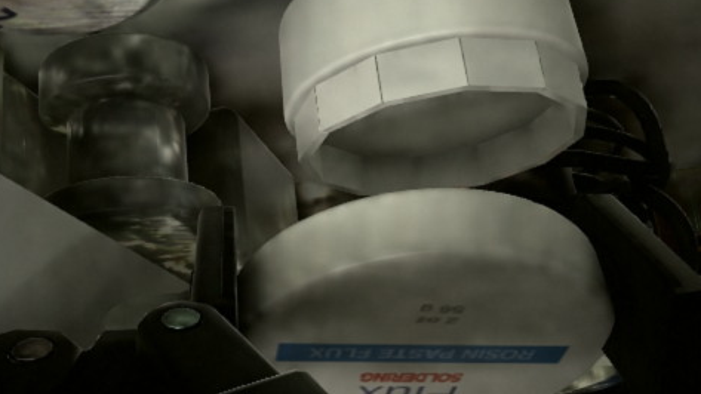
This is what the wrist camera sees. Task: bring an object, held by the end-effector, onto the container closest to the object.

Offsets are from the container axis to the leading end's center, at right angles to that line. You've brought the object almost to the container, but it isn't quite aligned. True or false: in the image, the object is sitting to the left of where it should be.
True
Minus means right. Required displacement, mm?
-10 mm
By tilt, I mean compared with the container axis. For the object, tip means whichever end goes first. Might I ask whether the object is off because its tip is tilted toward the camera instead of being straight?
No
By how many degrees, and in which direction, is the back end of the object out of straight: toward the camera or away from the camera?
19°, toward the camera
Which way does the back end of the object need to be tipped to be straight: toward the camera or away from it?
The back end needs to be tipped away from the camera.
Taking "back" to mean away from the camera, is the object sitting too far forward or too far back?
too far forward
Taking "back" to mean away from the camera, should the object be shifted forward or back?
back
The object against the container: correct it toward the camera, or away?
away
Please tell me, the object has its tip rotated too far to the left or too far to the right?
Too far to the left.
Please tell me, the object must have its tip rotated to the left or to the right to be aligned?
To the right.
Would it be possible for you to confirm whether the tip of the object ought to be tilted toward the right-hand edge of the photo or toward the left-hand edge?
It ought to be tilted toward the right-hand edge.
